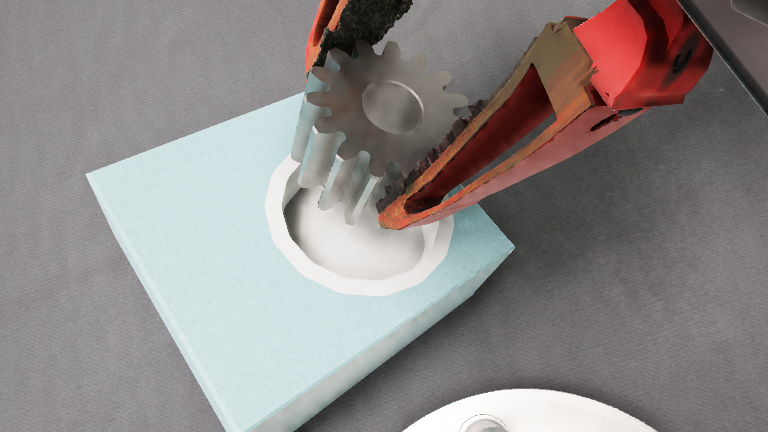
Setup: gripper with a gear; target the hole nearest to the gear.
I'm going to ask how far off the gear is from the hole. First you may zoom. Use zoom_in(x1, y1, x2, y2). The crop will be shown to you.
zoom_in(170, 40, 490, 360)
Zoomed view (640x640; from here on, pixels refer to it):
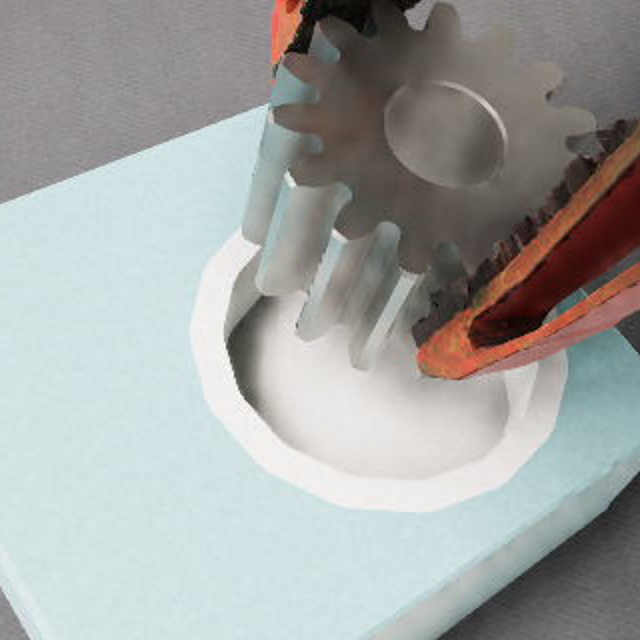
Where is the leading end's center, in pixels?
(393, 242)
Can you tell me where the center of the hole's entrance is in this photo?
(385, 334)
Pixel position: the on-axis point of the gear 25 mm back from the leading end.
(445, 133)
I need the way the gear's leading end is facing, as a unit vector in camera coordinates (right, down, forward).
[-0.28, 0.43, 0.86]
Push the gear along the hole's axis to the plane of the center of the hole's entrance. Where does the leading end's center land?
(383, 275)
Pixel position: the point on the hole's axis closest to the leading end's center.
(396, 302)
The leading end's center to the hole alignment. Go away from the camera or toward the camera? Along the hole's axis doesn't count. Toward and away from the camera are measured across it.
Toward
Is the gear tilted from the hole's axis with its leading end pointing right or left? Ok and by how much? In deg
Left, 5.1 degrees
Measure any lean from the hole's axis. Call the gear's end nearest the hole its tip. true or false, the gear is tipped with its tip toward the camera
false
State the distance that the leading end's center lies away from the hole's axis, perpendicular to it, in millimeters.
10.2 mm
